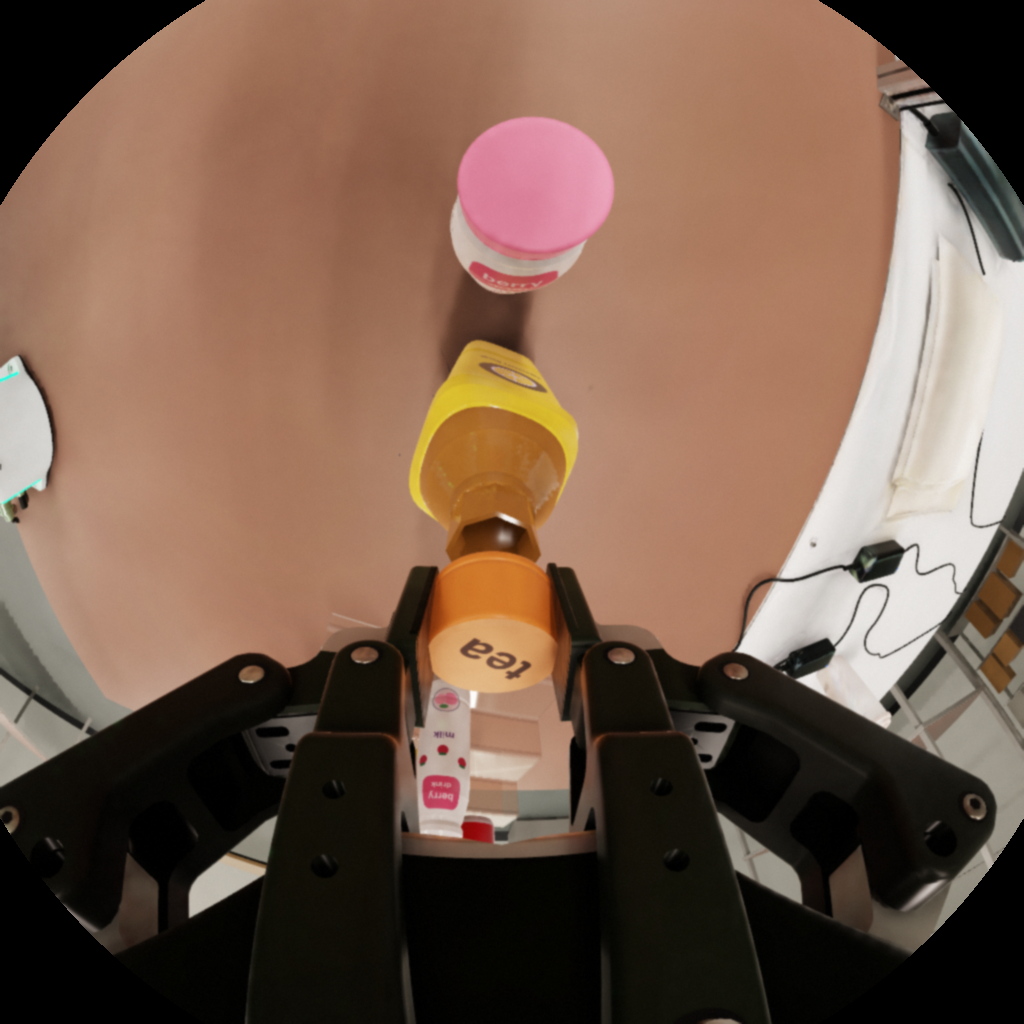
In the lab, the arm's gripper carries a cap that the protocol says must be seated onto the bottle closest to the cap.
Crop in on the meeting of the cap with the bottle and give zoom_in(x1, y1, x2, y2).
zoom_in(400, 470, 640, 710)
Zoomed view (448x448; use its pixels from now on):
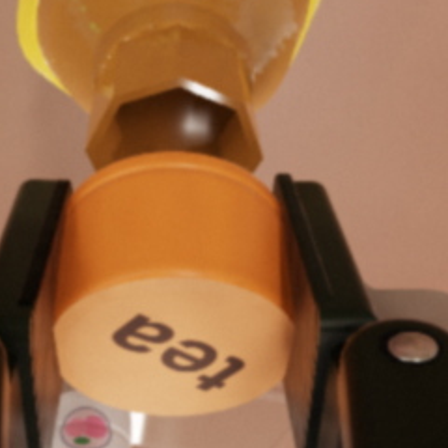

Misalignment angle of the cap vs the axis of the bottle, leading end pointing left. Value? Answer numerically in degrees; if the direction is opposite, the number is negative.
0

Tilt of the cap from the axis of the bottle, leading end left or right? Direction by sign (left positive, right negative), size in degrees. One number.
0

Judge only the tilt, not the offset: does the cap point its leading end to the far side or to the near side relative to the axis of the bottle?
Near side

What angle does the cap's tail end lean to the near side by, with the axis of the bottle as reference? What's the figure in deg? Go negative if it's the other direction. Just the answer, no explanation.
-6

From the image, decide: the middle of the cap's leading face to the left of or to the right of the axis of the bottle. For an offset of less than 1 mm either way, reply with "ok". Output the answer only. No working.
ok

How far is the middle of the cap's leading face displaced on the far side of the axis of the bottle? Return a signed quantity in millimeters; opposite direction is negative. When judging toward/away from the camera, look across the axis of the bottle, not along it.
+6
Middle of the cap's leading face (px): [172, 231]
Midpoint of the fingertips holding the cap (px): [172, 242]
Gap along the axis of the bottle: 10 mm
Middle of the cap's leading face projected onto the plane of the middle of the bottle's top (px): [171, 186]
